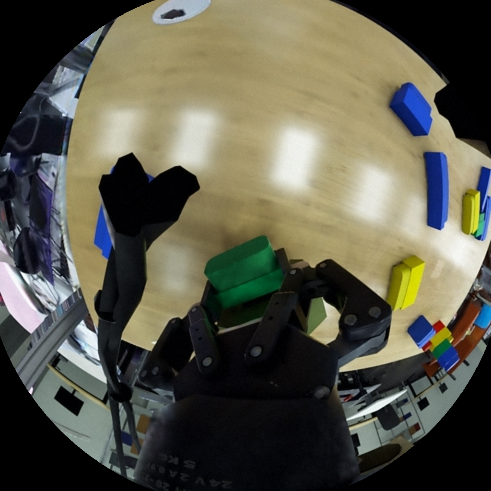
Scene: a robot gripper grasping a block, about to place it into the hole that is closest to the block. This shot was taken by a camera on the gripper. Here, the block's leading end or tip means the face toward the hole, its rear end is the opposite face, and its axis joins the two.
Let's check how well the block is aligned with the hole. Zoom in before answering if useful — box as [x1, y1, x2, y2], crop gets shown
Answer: [190, 220, 340, 370]
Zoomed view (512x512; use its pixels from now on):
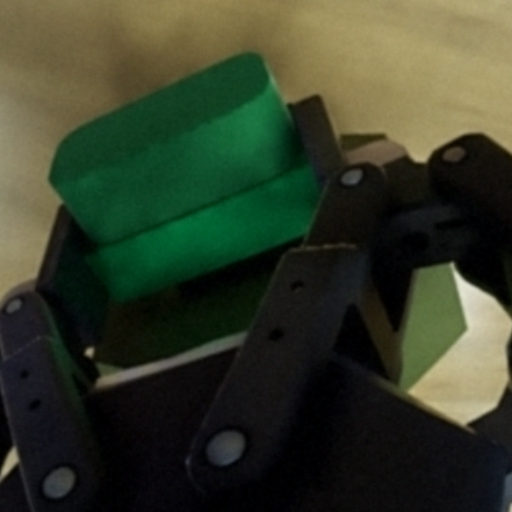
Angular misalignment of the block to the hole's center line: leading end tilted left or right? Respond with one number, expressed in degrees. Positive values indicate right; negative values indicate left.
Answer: +2
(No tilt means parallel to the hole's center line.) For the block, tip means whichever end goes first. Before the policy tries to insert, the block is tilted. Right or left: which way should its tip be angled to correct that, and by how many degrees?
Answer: Left, 2 degrees
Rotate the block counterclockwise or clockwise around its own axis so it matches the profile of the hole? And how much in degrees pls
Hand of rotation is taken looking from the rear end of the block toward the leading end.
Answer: 1° clockwise
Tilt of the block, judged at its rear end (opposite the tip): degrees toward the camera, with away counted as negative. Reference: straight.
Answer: 4°
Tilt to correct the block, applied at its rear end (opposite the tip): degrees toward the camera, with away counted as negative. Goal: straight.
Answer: -4°
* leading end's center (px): [220, 227]
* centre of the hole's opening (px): [250, 241]
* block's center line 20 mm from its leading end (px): [188, 174]
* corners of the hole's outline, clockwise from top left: [152, 244], [346, 168], [372, 233], [144, 316]
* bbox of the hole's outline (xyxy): [144, 168, 372, 316]
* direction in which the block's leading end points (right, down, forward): [0.44, 0.80, 0.40]
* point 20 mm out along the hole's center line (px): [222, 187]
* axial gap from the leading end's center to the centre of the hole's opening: 9 mm
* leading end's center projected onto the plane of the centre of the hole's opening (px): [233, 250]
